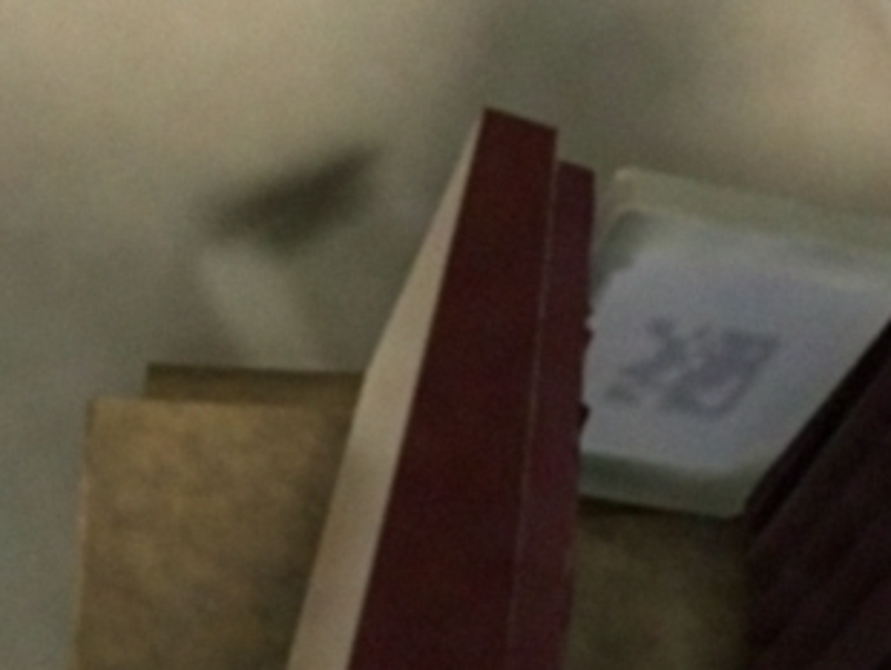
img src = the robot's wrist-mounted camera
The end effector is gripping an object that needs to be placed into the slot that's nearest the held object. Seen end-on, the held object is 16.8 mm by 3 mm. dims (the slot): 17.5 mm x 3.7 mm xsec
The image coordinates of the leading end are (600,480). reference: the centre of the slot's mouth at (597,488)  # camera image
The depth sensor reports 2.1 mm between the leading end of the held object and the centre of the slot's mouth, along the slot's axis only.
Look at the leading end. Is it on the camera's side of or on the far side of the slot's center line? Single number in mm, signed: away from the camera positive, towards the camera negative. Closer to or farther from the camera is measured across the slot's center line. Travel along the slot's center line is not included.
-1

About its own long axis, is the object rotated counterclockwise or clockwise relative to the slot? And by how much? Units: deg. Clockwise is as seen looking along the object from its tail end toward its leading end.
clockwise, 4 degrees

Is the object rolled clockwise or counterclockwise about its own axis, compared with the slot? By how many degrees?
clockwise, 4 degrees

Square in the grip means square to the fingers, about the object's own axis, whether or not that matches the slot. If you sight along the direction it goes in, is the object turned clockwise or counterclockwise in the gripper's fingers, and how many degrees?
Counterclockwise, 6 degrees

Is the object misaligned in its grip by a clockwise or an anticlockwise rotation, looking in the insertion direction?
Anticlockwise

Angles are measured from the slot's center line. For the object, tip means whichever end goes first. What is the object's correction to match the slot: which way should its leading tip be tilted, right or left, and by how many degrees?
Right, 10 degrees

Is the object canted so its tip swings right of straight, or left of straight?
Left

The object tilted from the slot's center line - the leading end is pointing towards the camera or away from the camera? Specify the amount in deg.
towards, 5 degrees

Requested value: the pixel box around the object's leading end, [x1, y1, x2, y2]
[460, 434, 736, 522]

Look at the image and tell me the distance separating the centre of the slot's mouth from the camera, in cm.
10.8 cm

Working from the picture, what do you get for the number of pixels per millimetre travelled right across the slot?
17.1

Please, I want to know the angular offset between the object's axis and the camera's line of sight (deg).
36 degrees

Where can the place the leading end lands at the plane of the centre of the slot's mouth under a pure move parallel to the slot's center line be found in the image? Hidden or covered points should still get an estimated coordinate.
(595,497)

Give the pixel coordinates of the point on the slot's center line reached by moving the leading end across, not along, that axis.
(603,471)
